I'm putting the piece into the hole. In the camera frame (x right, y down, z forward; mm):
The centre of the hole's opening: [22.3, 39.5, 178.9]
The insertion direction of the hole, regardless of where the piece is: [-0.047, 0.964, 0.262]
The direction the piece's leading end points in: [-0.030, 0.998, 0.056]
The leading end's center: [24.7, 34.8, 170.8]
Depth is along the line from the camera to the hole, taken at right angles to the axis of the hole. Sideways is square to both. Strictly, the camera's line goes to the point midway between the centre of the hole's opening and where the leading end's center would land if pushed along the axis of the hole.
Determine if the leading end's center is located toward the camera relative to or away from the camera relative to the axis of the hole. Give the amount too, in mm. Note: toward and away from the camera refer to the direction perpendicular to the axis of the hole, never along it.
toward, 6.1 mm

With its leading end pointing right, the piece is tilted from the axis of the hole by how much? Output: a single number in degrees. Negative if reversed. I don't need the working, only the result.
3

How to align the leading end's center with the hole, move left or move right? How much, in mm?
left, 3.2 mm

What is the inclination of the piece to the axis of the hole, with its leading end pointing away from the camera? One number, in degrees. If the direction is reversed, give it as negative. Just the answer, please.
-12
